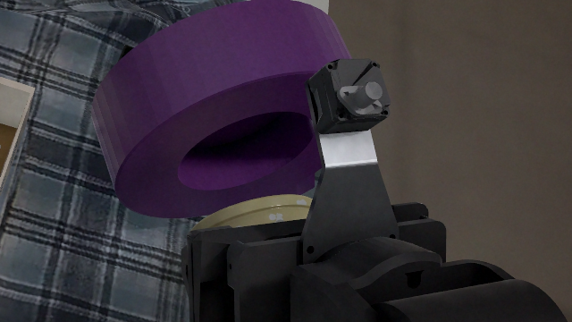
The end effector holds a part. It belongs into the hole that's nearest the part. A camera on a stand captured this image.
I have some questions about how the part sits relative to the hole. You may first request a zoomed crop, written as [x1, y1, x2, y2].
[30, 2, 350, 322]
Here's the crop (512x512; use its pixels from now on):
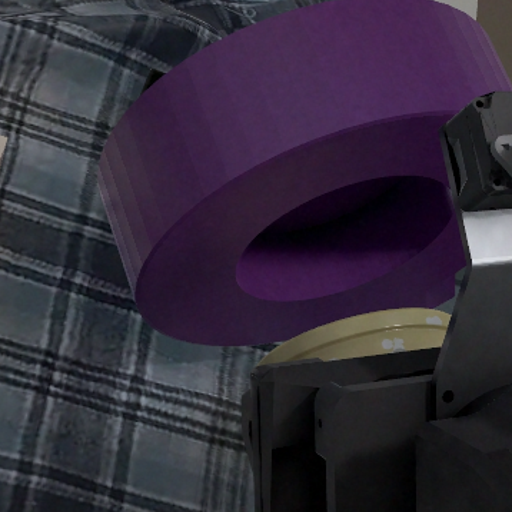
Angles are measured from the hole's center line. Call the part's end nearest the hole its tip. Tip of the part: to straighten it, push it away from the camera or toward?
Away
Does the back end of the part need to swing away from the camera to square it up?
No
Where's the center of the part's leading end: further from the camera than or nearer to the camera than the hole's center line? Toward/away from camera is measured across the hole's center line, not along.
Further
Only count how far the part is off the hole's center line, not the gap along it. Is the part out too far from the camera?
Yes
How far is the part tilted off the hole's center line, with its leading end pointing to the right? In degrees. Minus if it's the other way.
6
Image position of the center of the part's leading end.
(356, 350)
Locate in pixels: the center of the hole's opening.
(346, 241)
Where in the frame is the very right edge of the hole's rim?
(454, 198)
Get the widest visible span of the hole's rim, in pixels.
233 px
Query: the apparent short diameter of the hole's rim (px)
97 px
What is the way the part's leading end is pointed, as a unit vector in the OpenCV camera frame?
[-0.26, -0.90, 0.36]
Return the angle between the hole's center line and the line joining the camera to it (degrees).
65°
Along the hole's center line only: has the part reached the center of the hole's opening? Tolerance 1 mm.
No
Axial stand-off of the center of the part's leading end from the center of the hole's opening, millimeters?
33.8 mm
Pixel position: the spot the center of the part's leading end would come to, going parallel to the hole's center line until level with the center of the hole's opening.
(322, 264)
